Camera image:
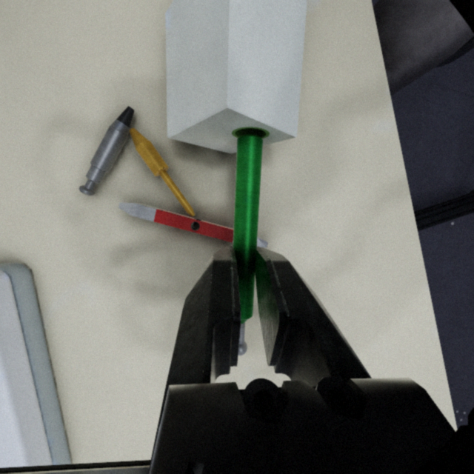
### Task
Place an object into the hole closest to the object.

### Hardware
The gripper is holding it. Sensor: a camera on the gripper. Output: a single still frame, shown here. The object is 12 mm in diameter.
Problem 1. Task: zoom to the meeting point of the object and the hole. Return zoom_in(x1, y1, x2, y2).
zoom_in(180, 120, 310, 250)
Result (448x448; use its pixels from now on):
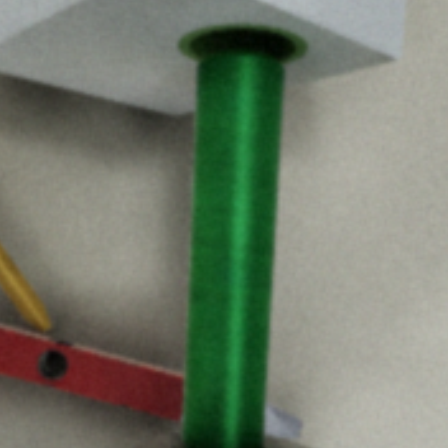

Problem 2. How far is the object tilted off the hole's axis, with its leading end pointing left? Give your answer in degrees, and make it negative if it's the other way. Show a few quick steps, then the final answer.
Leading end at (241, 62)
50 mm back along its center line: (223, 426)
If it were straight, that would be at (225, 425)
The difference has a component of 2.4 px left
At about 6.87 px/mm, that's 2.4 / 6.87 = 0.3 mm
Its tail end leans asin(0.3 / 50) = 0° that way
=> 0

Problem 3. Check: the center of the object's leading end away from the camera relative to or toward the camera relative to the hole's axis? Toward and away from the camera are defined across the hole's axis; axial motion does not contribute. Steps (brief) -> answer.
Leading end at (241, 62), hole at (242, 48)
Gap along the axis ≈ 1.0 mm
Pushed straight in, it lands at (241, 54)
Its miss has a component of 6.6 px away from the camera
Scale that way ≈ 2.53 px/mm
Offset = 6.6 / 2.53 = 2.6 mm
=> away

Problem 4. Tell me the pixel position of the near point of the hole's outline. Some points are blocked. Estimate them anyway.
(243, 28)

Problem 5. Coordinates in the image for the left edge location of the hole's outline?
(189, 47)

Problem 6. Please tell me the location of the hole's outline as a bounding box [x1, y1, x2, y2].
[189, 28, 296, 65]

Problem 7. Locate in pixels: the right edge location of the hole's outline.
(296, 49)

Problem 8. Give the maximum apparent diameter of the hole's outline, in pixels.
107 px

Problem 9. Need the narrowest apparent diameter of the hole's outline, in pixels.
37 px

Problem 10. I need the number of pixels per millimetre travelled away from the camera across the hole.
2.6

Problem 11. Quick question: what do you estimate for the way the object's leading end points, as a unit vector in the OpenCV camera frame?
[0.04, -0.99, -0.14]
